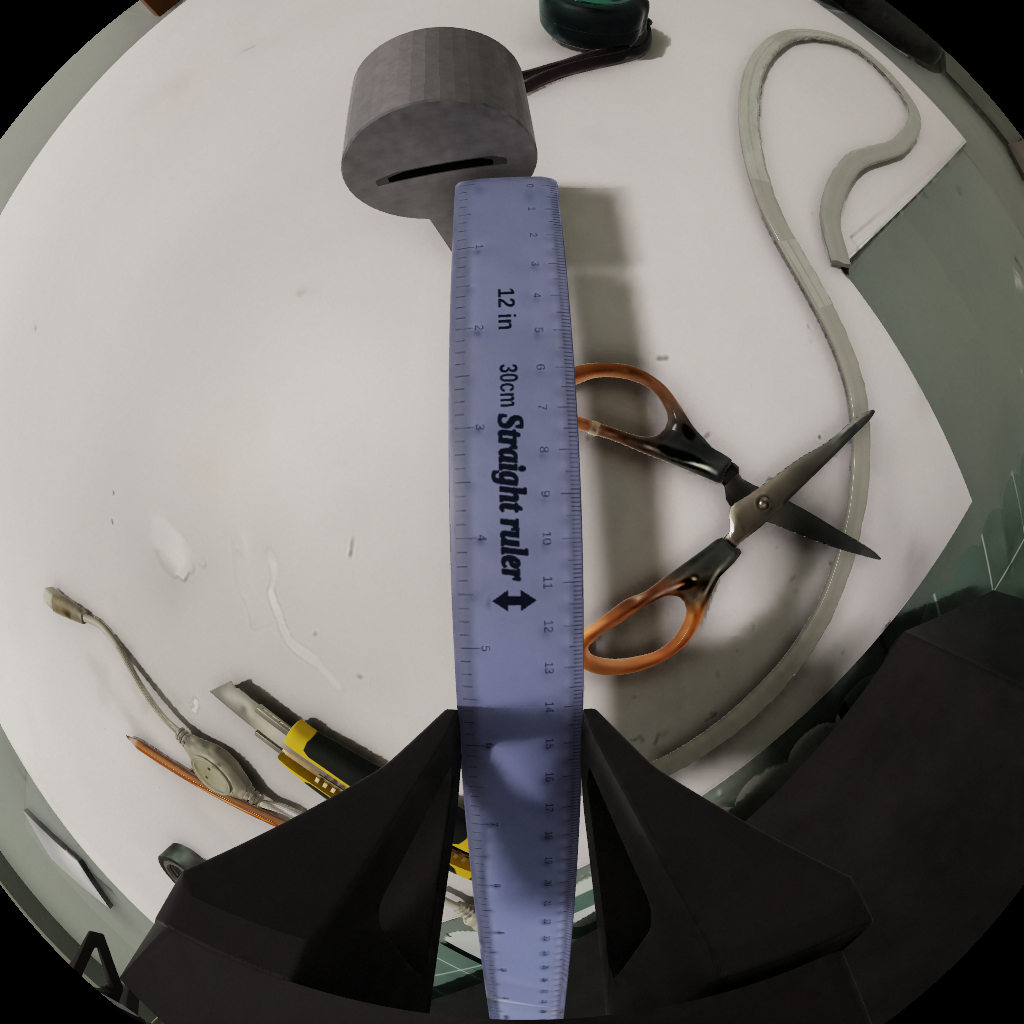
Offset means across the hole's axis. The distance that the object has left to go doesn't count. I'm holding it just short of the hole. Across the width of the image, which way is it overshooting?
To the right.
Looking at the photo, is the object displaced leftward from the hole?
No
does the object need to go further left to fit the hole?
yes
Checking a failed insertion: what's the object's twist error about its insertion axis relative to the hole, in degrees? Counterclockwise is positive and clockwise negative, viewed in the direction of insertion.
-2°
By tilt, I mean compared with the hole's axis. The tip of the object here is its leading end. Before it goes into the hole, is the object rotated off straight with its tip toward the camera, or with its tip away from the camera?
It's rotated with its tip away from the camera.
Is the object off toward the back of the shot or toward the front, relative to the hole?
Toward the back
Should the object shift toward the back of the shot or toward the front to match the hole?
Toward the front
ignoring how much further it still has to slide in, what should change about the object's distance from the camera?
make it closer
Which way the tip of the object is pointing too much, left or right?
It points too much to the right.
